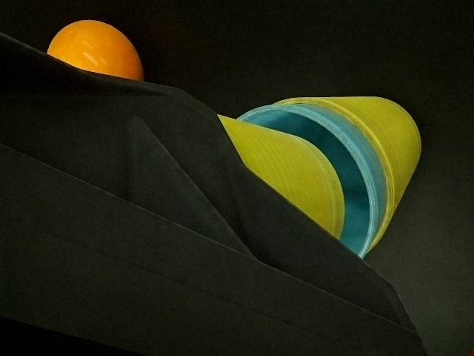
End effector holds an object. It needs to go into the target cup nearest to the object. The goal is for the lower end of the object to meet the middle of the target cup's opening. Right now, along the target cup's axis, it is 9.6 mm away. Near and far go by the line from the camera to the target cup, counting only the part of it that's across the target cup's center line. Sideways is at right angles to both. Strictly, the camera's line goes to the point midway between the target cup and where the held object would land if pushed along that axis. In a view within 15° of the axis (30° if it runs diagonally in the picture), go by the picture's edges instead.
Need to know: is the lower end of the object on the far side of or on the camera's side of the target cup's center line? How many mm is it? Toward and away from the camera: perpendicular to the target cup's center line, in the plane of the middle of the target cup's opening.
camera's side, 5.3 mm
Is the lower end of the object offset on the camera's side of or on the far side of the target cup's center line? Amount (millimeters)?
camera's side, 5.3 mm
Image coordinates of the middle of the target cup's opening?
(283, 199)
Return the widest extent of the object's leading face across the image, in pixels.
141 px
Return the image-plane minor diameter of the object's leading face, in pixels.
115 px
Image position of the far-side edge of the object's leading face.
(236, 231)
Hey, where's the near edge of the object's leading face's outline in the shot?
(337, 171)
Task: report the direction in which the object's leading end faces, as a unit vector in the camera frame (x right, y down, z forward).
[0.64, -0.07, 0.76]
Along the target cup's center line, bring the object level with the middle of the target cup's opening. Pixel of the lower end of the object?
(294, 196)
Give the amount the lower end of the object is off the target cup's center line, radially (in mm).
5.5 mm
